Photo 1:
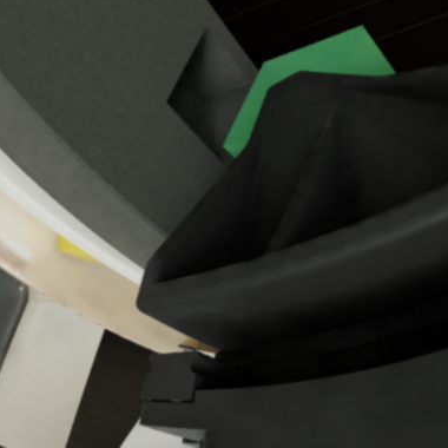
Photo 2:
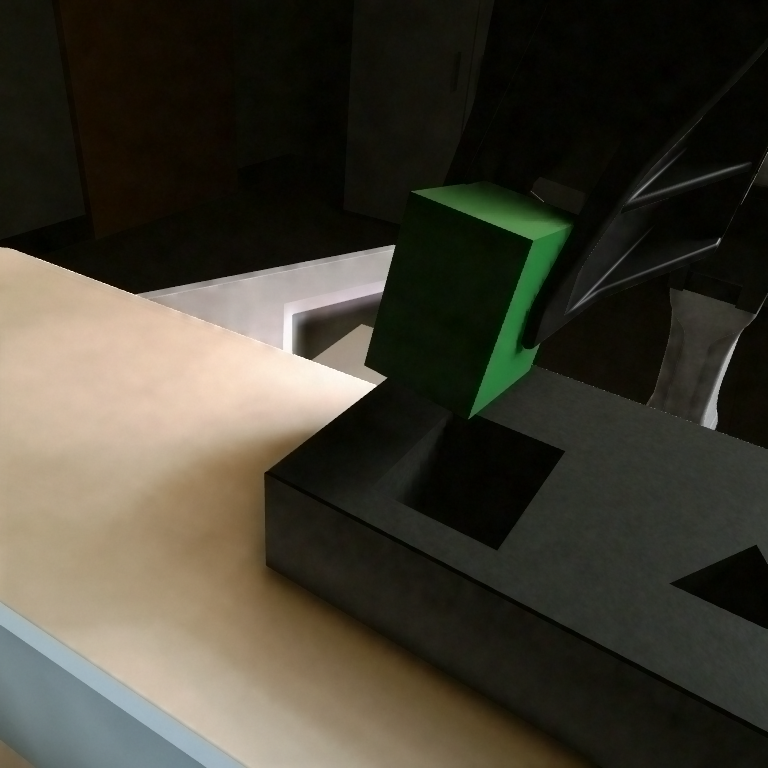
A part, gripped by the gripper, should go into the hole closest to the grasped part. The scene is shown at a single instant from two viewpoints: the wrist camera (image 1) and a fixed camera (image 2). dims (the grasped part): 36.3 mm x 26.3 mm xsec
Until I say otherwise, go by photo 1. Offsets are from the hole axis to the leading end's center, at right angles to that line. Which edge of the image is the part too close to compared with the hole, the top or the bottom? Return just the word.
bottom
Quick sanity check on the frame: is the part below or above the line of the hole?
Below
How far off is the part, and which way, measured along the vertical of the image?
16.6 mm toward the bottom
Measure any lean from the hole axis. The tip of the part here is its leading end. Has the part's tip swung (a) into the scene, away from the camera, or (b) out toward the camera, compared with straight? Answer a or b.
a
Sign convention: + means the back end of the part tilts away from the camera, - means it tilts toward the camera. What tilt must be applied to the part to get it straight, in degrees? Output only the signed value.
+10
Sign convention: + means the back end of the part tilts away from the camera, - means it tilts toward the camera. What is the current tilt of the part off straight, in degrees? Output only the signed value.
-10
